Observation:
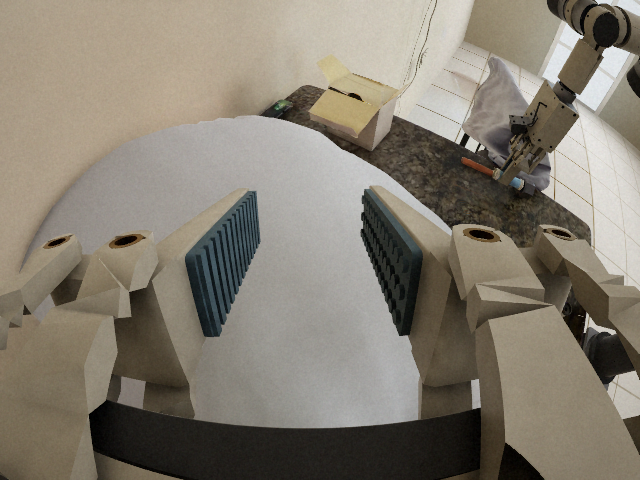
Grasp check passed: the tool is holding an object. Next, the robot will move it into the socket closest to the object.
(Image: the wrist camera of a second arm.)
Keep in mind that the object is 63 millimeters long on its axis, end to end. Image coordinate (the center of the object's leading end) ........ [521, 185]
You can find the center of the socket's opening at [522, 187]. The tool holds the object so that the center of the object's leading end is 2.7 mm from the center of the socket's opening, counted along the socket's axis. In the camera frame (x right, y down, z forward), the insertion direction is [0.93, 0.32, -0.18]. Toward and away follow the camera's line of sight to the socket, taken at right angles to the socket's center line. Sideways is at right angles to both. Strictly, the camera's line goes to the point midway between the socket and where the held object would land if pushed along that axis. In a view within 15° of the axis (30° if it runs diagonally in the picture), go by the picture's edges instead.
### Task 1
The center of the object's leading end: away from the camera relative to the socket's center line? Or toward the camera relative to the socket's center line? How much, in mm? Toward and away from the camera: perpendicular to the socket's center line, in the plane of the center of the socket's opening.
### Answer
Can't tell exactly from this view: probably between 9.0 mm toward and 11.0 mm away. A closer look or another angle would help.
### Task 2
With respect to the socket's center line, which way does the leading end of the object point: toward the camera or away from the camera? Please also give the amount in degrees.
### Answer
Away, 6°
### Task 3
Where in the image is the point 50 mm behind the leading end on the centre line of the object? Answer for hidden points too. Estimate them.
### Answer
[499, 175]
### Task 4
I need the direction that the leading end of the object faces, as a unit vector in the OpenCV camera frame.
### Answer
[0.95, 0.30, -0.08]
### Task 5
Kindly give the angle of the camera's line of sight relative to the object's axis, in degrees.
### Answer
61°
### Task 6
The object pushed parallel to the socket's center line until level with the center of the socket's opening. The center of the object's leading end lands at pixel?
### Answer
[522, 185]
